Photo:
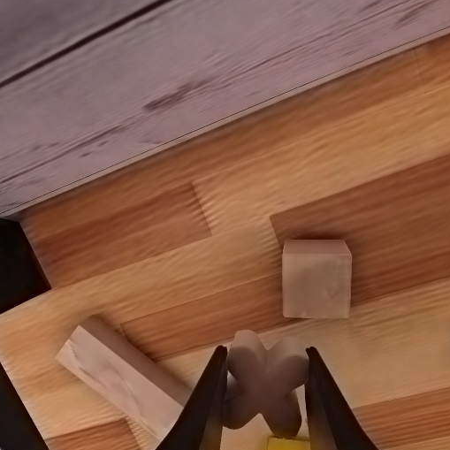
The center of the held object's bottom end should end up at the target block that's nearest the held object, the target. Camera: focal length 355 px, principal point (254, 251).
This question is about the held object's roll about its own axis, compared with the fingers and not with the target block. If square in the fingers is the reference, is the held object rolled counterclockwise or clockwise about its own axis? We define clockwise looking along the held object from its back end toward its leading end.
clockwise

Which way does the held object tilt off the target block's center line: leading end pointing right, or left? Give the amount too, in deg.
5° left

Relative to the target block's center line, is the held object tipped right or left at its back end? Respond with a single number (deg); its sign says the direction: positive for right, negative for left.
5

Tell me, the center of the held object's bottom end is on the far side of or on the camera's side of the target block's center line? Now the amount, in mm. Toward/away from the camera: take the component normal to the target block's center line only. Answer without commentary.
19 mm to the far side

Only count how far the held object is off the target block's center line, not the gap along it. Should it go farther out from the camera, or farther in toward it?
Farther in toward the camera, 19 mm.

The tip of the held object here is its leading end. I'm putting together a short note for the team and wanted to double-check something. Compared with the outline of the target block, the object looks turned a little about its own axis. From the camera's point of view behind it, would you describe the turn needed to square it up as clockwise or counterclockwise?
Counterclockwise

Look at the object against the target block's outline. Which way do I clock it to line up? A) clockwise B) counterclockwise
B

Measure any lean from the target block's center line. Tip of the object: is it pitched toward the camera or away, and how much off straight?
Away, 15°

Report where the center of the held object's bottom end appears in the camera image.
(264, 366)

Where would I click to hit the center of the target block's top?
(316, 287)

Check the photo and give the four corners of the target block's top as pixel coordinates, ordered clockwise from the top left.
(282, 253), (352, 254), (350, 320), (282, 318)

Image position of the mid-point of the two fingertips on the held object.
(263, 351)

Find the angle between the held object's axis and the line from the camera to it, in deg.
17

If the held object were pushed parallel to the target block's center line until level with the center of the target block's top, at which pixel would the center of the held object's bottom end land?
(271, 324)
